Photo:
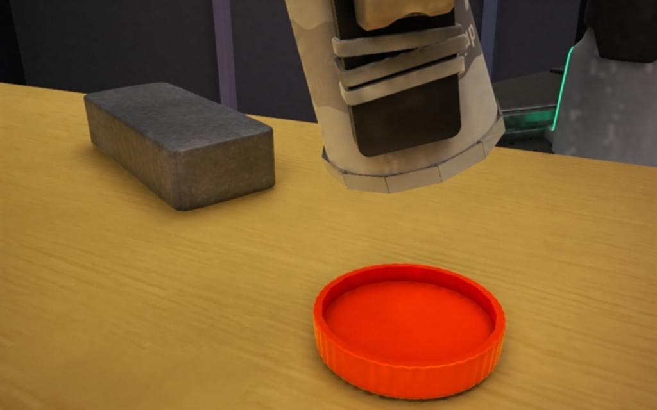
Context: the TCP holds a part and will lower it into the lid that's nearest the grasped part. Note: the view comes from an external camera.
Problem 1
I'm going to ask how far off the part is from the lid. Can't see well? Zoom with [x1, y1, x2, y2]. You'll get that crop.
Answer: [240, 10, 620, 390]
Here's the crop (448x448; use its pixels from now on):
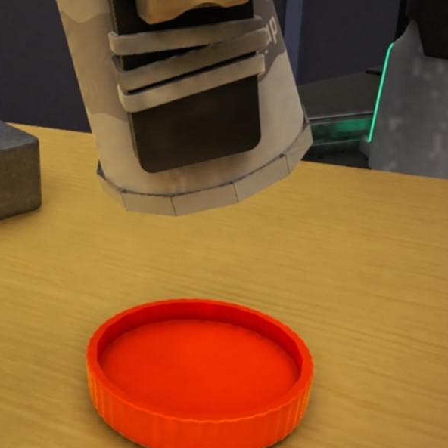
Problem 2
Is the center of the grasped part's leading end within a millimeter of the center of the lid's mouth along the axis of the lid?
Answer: no
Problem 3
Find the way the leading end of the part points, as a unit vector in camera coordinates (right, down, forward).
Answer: [0.30, 0.79, 0.53]
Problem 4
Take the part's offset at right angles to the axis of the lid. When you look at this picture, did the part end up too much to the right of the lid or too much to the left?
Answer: left
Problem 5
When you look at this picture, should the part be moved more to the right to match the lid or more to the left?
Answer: right
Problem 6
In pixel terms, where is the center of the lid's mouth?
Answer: (197, 351)
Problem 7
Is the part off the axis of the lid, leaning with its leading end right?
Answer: yes
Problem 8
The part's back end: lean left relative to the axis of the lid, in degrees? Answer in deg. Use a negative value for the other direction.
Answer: 15
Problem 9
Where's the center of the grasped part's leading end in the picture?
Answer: (203, 153)
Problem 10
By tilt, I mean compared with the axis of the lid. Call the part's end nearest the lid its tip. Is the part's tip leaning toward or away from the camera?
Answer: It's leaning away from the camera.
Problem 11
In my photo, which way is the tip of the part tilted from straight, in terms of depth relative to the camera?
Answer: Away from the camera
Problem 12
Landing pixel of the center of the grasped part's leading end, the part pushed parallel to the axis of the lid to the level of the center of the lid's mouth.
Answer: (195, 338)
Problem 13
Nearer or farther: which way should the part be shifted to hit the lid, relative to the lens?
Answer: Nearer
